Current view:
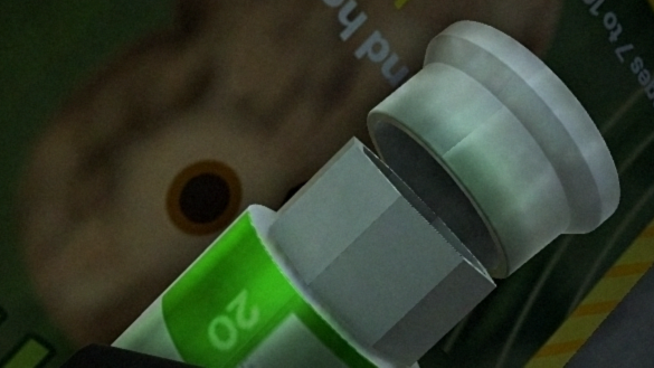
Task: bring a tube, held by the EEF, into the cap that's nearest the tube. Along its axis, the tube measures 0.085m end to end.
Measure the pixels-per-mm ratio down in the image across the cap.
7.4
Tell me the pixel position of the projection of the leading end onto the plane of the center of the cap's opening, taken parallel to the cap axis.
(463, 175)
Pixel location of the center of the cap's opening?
(434, 195)
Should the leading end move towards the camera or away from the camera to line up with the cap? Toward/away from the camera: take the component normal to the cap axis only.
Away
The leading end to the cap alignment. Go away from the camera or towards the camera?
Away
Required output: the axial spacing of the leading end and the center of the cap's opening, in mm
6.1 mm
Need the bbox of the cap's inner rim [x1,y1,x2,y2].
[374, 120, 499, 269]
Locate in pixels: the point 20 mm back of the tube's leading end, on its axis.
(300, 326)
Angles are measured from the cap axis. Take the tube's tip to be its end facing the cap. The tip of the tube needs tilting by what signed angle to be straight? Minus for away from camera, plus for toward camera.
-16°
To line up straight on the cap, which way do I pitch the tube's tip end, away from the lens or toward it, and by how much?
Away from the lens, 16°
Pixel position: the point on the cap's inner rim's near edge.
(454, 179)
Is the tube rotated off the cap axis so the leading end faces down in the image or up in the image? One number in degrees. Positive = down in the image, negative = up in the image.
-5
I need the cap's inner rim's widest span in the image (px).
190 px
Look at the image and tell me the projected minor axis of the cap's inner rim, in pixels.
46 px
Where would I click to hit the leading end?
(422, 207)
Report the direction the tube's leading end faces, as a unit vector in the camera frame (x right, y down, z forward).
[0.70, -0.70, -0.11]
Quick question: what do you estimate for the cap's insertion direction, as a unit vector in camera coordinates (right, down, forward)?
[0.78, -0.60, 0.16]
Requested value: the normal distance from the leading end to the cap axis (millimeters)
16.8 mm
